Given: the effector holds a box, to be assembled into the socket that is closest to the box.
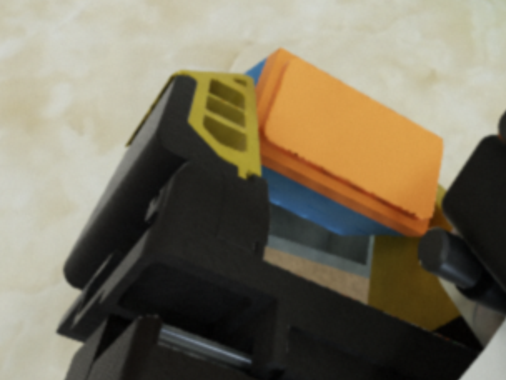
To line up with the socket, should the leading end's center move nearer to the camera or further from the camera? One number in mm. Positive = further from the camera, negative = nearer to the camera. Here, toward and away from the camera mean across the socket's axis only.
5.5
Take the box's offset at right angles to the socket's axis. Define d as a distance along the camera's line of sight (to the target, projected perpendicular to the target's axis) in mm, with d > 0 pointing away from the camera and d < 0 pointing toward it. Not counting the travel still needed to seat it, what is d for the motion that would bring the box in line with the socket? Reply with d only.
5.5
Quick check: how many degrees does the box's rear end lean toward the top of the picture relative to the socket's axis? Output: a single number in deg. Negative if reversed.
1
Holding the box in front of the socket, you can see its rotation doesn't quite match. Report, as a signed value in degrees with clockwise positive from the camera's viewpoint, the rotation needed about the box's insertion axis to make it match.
-6 degrees
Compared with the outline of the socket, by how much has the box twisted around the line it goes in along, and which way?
Clockwise, 6°.
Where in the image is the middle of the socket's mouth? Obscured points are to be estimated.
[300, 190]
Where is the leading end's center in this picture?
[283, 160]
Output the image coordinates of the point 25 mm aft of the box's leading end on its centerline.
[315, 151]
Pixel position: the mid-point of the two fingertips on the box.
[316, 140]
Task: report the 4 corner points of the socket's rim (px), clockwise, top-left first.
[233, 114], [379, 171], [366, 265], [203, 213]
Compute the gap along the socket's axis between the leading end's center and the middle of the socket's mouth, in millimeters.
1.4 mm
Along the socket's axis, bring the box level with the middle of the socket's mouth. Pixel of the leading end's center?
[282, 160]
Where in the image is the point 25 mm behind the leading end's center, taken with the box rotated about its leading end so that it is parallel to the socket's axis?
[316, 152]
